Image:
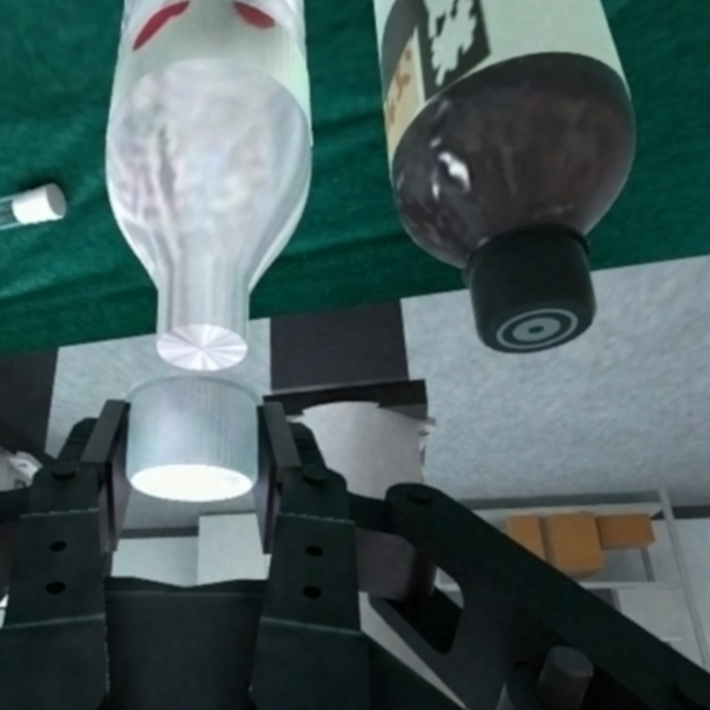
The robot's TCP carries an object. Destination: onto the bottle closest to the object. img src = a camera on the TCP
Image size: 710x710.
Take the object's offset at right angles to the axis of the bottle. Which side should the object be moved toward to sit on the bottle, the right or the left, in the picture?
right
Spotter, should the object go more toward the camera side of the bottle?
No
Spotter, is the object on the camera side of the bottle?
Yes
